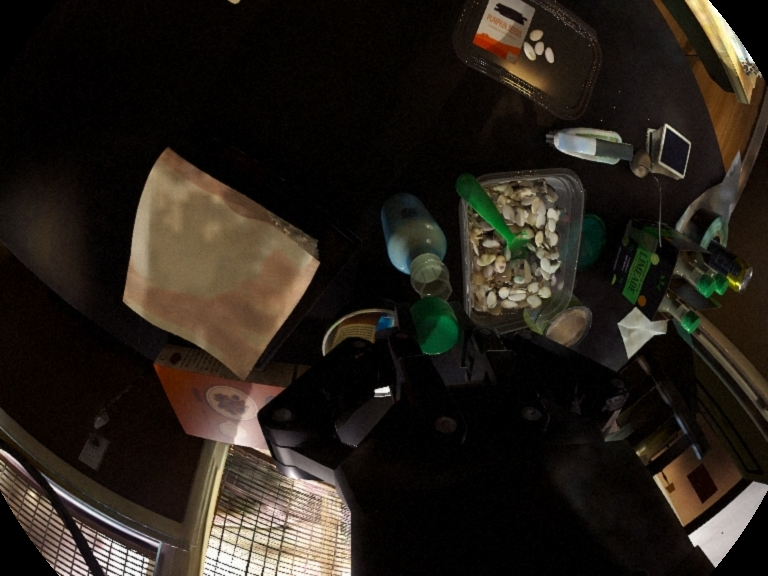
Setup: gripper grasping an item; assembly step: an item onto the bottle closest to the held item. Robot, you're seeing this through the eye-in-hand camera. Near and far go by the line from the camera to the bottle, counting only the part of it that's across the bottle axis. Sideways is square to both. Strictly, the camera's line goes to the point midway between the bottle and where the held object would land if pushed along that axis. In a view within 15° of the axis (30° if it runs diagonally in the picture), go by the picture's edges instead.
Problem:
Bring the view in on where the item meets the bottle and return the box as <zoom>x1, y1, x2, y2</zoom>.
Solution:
<zoom>370, 260, 470, 360</zoom>
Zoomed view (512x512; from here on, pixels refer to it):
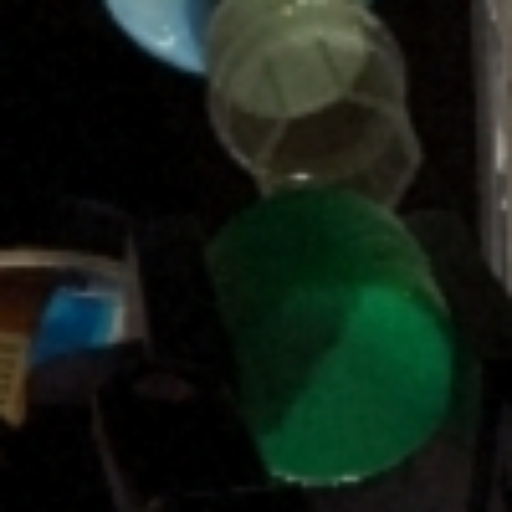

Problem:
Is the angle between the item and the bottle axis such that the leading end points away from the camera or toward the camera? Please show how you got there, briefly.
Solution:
Leading end at (306, 291)
10 mm back along its center line: (323, 340)
If it were straight, that would be at (325, 349)
The difference has a component of 9.1 px toward the camera
At about 7.4 px/mm, that's 9.1 / 7.4 = 1.2 mm
Its back end leans asin(1.2 / 10) = 7° that way, so its leading end points away from the camera
=> Away
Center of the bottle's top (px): (338, 164)
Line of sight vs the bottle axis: 35°
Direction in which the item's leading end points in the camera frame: [-0.04, -0.41, 0.91]
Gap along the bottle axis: 21.4 mm
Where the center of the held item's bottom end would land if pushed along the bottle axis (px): (271, 183)
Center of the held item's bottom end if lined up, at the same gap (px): (381, 270)
